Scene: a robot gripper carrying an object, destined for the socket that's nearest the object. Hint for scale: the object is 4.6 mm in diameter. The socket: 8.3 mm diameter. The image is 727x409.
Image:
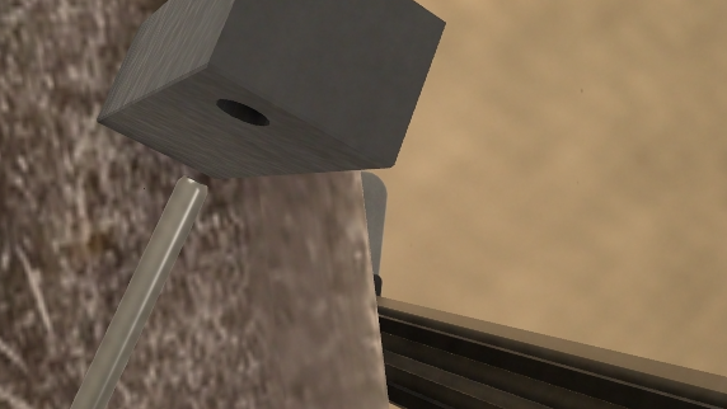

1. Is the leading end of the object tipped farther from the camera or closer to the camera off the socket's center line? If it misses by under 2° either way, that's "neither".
Closer

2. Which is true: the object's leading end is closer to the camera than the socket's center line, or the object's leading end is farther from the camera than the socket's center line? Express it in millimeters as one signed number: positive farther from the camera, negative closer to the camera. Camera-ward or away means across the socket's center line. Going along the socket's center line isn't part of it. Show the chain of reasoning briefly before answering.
Leading end at (195, 180), socket at (242, 112)
Gap along the axis ≈ 11.0 mm
Pushed straight in, it lands at (224, 111)
Its miss has a component of 5.3 px farther from the camera
Scale that way ≈ 1.89 px/mm
Offset = 5.3 / 1.89 = 2.8 mm
Answer: 2.8

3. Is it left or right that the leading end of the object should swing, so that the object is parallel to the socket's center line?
Left
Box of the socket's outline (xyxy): [215, 98, 269, 126]
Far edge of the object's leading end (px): (196, 179)
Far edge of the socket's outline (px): (239, 119)
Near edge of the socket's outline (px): (246, 105)
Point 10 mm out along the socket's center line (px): (215, 177)
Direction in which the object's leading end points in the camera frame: [0.43, -0.90, -0.05]
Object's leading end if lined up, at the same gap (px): (213, 184)
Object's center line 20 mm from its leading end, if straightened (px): (140, 314)
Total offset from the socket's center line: 3.7 mm
